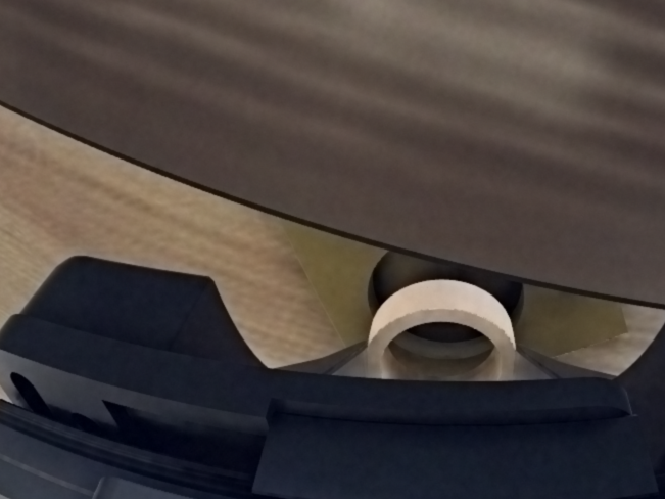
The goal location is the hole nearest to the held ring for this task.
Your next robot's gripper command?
Tilt the held ring's back end 3 degrees to the left, pivoting on its leading end. Shift the held ring 1.0 cm toward the viewer. Then slide it straight in.
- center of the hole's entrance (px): (445, 300)
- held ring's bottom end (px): (441, 336)
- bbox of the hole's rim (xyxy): [368, 232, 524, 359]
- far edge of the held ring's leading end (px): (435, 387)
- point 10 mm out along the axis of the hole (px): (443, 319)
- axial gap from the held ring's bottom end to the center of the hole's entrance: 0.5 cm
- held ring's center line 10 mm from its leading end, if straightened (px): (439, 357)
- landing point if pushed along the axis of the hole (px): (442, 326)
